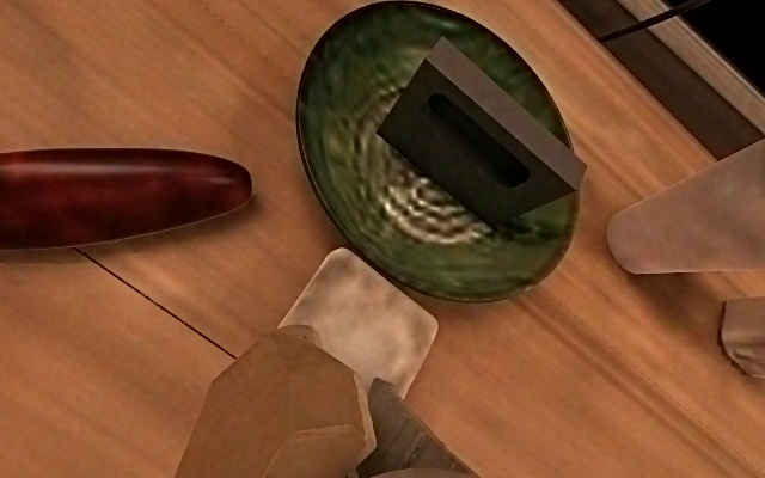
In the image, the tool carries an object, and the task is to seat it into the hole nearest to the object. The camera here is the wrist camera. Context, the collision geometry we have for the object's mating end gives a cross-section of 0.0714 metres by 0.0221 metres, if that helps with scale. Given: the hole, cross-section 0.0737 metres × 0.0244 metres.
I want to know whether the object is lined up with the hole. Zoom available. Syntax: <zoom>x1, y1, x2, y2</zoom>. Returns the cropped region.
<zoom>250, 0, 680, 430</zoom>
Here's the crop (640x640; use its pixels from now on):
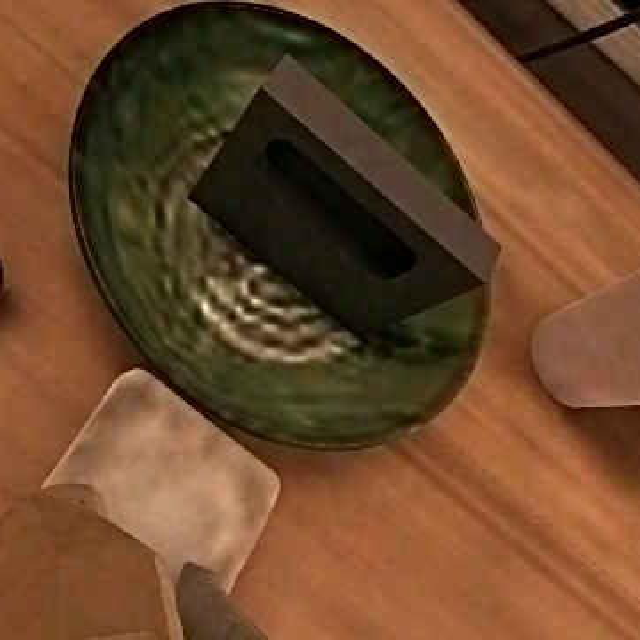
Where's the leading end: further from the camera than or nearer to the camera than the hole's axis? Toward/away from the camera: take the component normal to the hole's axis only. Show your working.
Leading end at (206, 424), hole at (334, 214)
Gap along the axis ≈ 91.2 mm
Pushed straight in, it lands at (309, 253)
Its miss has a component of 45.9 px further from the camera
Scale that way ≈ 1.71 px/mm
Offset = 45.9 / 1.71 = 26.8 mm
=> Further
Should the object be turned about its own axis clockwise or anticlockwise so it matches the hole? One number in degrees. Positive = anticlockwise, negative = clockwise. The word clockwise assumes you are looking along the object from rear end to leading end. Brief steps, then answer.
Across its leading end, its midline runs from (134, 367) to (273, 476)
Matched to the hole, that would run from (131, 369) to (277, 476)
So it's rolled about 5° clockwise
=> 5
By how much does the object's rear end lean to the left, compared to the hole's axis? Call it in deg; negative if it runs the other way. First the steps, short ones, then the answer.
Leading end at (206, 424)
30 mm back along its center line: (162, 496)
If it were straight, that would be at (162, 496)
The difference has a component of 0.2 px to the left
At about 2.96 px/mm, that's 0.2 / 2.96 = 0.1 mm
Its rear end leans asin(0.1 / 30) = 0° that way
=> 0
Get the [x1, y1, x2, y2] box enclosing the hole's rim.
[254, 138, 416, 279]
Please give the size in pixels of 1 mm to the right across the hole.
2.6
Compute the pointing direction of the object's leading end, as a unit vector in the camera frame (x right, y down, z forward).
[0.50, -0.76, 0.40]
